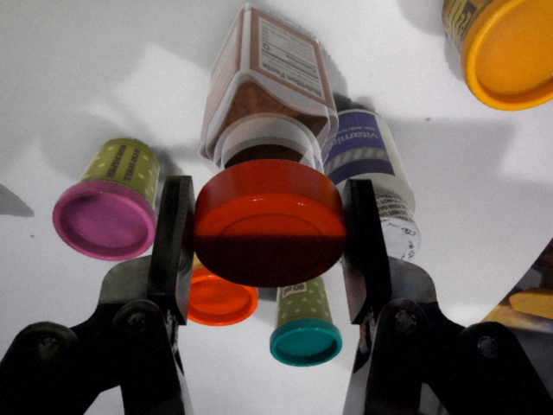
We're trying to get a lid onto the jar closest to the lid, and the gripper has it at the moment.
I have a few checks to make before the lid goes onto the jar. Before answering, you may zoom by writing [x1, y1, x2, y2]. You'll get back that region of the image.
[140, 10, 420, 290]
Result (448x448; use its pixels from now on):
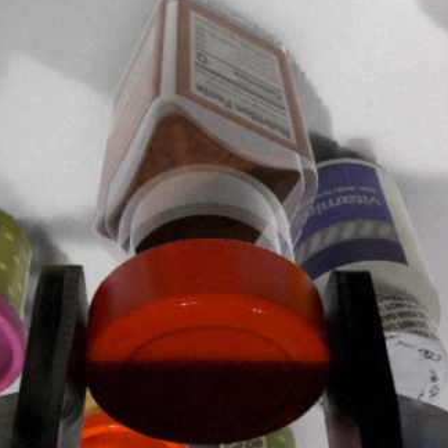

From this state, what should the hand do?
Swing the lid's back end 7° nearer to the camera, pivoting on its leading end. Move the lid 3 mm further from the camera. Then guide it straight on.

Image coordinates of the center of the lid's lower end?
(206, 323)

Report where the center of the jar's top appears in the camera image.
(205, 281)

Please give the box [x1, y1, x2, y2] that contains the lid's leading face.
[88, 237, 323, 391]

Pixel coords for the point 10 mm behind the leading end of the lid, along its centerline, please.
(207, 366)

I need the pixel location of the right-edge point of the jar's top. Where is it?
(297, 279)

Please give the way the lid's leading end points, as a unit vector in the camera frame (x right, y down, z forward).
[-0.03, -0.75, 0.66]

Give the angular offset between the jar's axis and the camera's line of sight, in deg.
39

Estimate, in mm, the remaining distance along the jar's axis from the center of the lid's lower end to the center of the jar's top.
16 mm

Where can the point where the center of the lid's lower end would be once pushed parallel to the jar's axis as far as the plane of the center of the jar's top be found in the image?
(205, 270)

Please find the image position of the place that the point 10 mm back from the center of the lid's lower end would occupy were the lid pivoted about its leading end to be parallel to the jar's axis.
(207, 361)
